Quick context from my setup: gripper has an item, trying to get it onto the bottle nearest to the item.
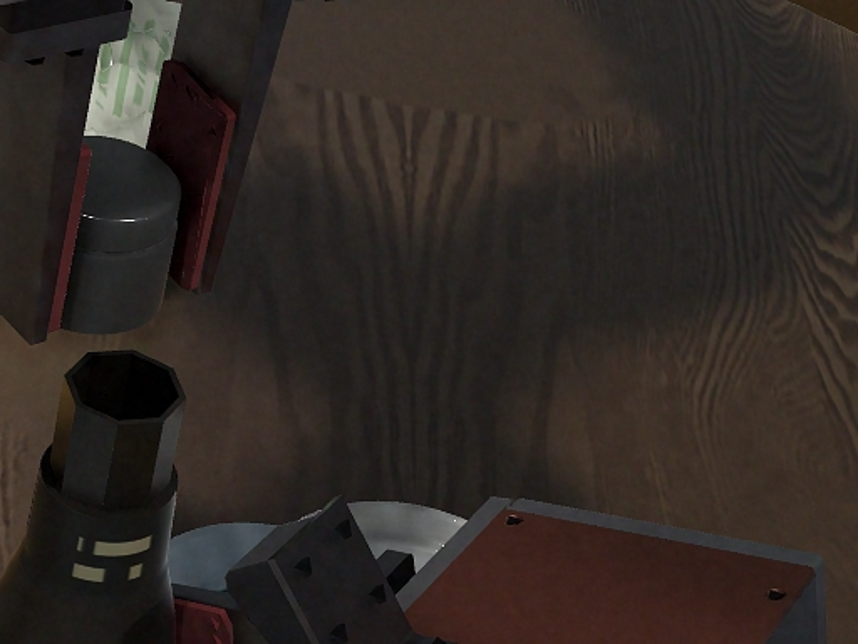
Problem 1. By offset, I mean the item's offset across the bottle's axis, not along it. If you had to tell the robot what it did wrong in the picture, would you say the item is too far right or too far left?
I'd say it's too far left.
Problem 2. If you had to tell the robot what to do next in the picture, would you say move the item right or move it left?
I'd say move it right.
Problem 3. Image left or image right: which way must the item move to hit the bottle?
Image right
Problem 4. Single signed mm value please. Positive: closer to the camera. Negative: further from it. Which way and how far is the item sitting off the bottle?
8.9
